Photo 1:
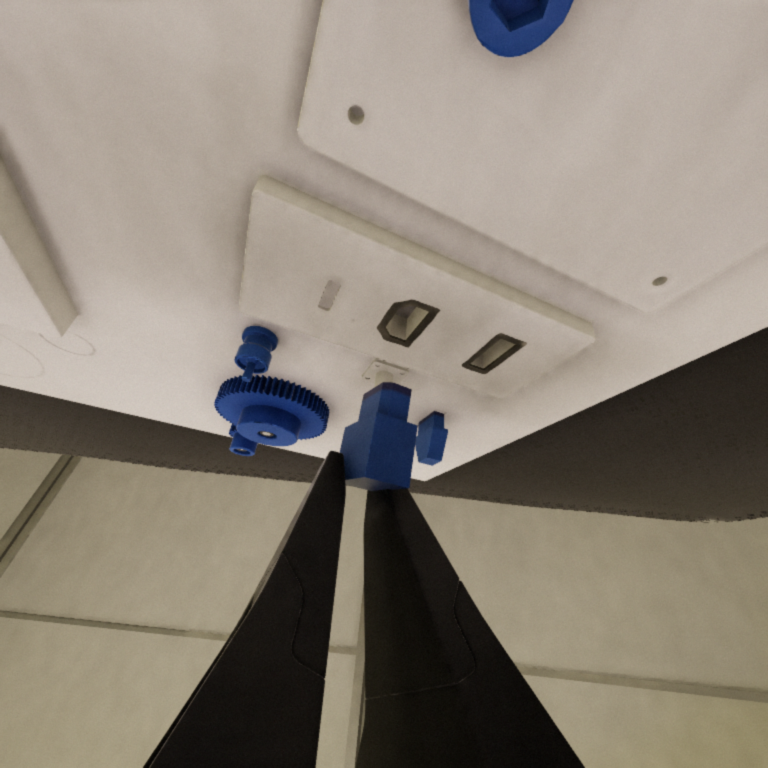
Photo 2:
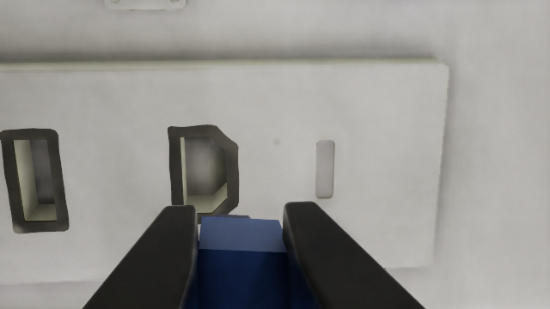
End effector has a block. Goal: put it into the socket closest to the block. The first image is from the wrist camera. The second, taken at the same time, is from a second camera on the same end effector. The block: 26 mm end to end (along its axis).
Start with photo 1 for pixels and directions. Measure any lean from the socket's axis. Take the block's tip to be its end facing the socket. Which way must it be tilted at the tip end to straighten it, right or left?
left
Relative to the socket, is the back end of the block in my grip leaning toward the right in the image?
No
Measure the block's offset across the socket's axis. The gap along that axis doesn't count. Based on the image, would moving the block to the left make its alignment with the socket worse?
Yes
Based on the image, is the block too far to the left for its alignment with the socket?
Yes
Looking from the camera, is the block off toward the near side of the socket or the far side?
Near side
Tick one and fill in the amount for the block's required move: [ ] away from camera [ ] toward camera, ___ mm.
Away from camera, 6.3 mm
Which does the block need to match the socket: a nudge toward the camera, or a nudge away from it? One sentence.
It needs a nudge away from the camera.
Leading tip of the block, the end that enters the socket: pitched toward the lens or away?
Toward the lens
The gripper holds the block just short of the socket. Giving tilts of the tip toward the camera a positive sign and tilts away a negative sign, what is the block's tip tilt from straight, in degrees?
+8°
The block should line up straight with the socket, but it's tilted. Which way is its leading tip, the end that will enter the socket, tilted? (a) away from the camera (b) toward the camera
b
